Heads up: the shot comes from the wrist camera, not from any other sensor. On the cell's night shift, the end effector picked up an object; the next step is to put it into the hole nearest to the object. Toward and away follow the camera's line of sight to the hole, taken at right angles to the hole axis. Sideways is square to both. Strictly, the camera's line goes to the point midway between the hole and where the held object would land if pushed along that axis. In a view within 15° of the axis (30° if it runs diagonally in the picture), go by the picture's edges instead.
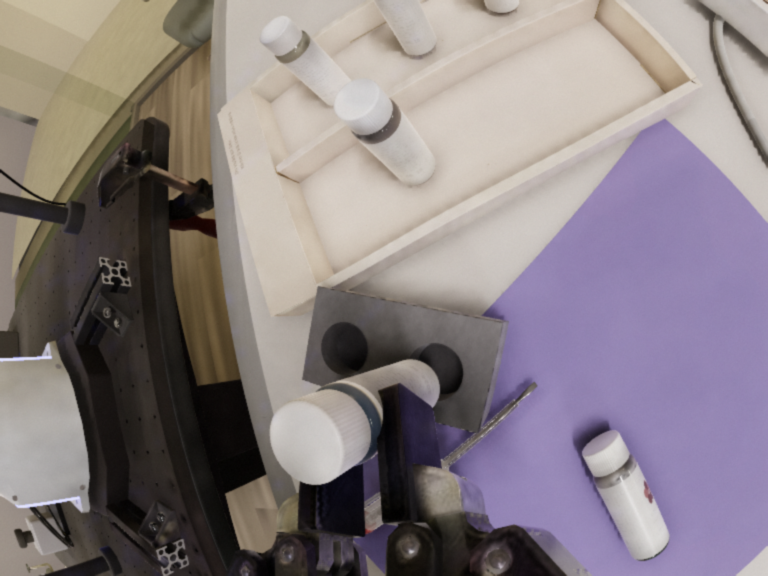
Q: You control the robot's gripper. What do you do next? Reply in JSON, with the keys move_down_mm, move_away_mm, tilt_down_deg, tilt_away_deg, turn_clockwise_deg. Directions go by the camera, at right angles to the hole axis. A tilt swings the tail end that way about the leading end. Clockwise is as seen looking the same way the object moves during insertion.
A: {"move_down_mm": -1.3, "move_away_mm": -7.9, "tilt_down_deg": 0, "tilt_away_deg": 0, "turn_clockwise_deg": 0}
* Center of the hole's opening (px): (434, 372)
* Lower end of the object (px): (413, 386)
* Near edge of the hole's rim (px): (459, 358)
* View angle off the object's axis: 21.4 deg
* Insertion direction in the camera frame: [0.39, 0.08, 0.92]
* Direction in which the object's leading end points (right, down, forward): [0.39, 0.07, 0.92]
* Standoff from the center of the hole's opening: 9.1 mm
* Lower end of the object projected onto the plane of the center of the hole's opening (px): (420, 383)
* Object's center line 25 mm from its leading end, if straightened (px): (391, 398)
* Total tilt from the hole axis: 0.3 deg
